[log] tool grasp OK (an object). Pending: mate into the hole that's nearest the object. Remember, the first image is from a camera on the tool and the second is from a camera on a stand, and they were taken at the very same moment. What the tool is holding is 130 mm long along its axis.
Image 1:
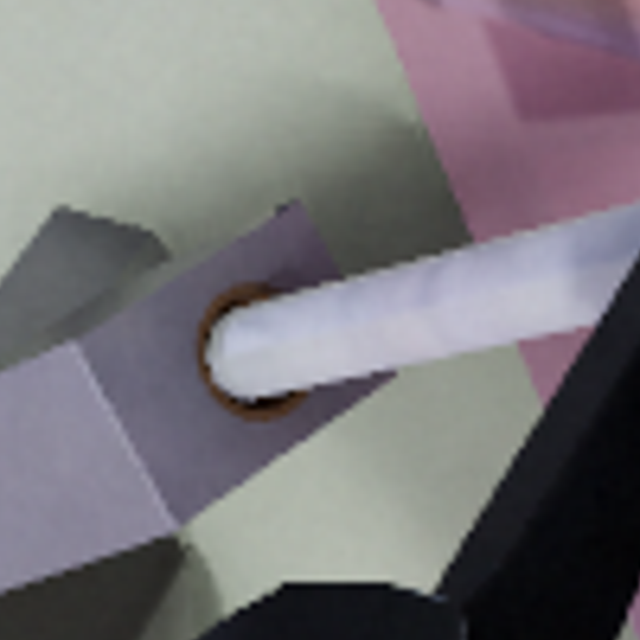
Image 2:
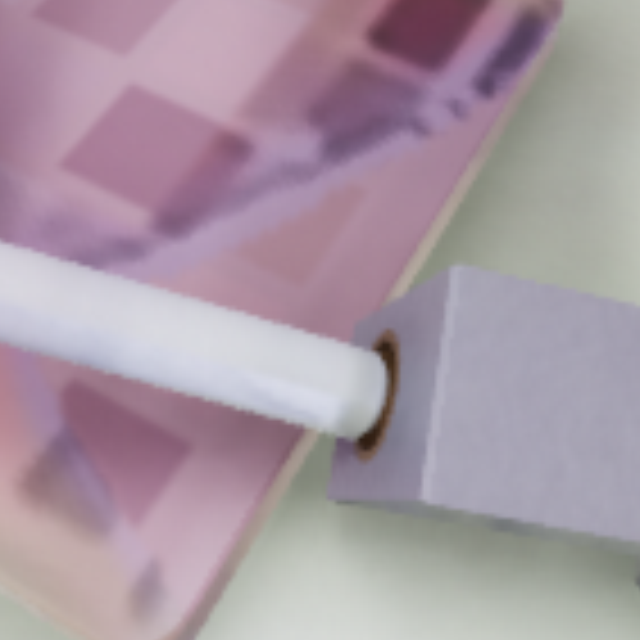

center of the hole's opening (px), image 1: [257, 351]
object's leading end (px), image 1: [241, 354]
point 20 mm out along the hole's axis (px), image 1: [386, 298]
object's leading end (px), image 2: [376, 399]
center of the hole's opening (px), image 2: [375, 395]
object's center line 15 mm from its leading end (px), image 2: [198, 348]
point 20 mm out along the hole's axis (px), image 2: [135, 347]
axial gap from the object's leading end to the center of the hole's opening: 0.4 mm
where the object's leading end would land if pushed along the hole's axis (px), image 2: [380, 400]
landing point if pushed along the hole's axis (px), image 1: [239, 355]
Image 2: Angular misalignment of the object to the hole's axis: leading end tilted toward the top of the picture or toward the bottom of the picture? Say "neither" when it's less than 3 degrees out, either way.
down
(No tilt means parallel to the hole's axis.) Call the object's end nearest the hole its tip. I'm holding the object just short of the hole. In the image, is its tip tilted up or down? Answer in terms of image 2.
Down
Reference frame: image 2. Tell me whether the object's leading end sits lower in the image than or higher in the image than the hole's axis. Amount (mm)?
lower, 0.3 mm
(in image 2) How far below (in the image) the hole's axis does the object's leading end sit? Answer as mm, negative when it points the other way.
0.3
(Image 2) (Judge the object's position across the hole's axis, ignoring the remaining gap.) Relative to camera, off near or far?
Near
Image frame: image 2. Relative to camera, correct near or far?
Far
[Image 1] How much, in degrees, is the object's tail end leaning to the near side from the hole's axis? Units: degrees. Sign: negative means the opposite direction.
1
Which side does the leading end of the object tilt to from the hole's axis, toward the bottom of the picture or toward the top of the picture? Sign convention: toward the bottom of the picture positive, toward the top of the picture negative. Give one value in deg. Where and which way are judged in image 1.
-4
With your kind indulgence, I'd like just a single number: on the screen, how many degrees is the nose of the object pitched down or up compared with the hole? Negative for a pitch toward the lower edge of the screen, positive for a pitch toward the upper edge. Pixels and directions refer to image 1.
+4°
